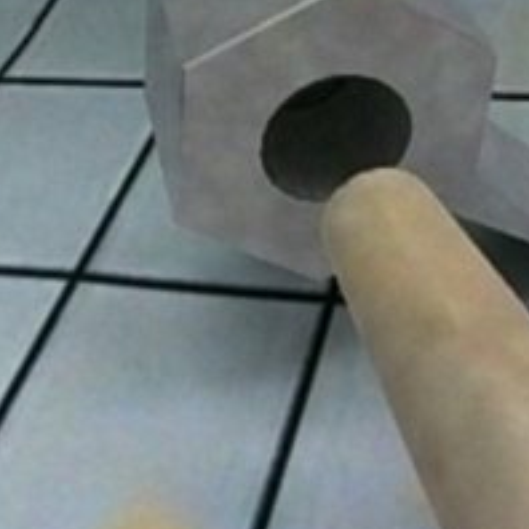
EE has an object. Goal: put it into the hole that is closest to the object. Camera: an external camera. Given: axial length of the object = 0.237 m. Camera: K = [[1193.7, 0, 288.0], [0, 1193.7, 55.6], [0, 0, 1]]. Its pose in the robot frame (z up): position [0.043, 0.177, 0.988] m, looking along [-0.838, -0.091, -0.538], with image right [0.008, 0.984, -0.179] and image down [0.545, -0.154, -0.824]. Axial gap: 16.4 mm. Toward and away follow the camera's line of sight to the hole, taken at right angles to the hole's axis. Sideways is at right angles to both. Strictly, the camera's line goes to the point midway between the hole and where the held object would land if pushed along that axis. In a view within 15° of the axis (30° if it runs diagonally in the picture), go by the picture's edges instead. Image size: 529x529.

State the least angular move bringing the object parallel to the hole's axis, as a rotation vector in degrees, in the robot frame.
[-3, 13, 0]
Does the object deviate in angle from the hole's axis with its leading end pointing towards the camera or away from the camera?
Away
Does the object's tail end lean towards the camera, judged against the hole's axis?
Yes
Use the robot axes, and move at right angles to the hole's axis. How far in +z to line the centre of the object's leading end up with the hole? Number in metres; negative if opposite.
-0.002
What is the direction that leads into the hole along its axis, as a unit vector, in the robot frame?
[-0.98, -0.22, 0.00]
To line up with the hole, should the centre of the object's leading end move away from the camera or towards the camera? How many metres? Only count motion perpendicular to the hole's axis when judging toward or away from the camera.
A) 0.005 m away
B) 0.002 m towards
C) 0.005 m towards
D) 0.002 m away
D
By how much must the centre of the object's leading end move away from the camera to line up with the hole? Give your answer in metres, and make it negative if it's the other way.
+0.002
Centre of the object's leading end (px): (377, 218)
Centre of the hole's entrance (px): (337, 141)
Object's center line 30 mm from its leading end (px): (472, 385)
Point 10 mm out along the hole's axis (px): (361, 195)
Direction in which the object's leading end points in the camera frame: [-0.17, -0.29, 0.94]
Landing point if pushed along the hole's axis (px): (335, 127)
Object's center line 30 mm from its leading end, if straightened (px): (486, 453)
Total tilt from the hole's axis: 14 deg
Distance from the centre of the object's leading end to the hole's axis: 0.002 m
